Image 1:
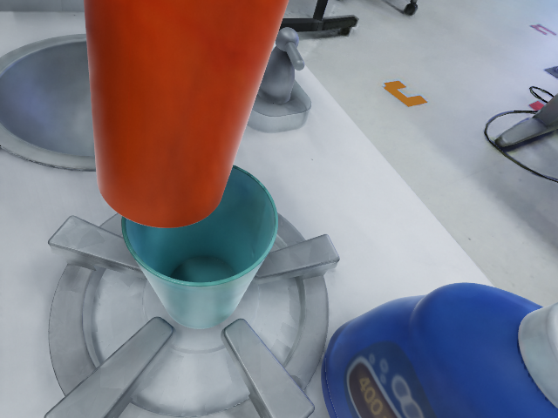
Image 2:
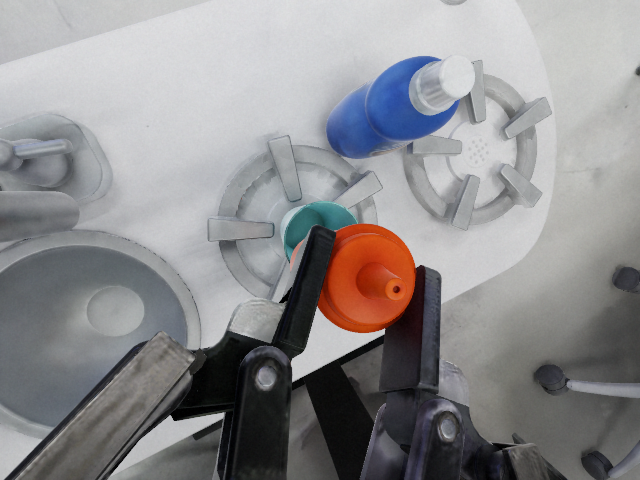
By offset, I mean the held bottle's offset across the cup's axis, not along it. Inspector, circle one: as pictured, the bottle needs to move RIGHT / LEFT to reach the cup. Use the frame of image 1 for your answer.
Right

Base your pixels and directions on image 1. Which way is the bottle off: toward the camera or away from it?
Away from the camera, 6 mm.

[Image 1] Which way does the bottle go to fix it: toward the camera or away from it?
Toward the camera, 6 mm.

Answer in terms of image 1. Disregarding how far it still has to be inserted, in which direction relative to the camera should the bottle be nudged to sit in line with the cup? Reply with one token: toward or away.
toward

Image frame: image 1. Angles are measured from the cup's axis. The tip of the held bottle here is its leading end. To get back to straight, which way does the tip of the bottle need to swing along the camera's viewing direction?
Away from the camera

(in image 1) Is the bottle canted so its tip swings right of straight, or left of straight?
Left
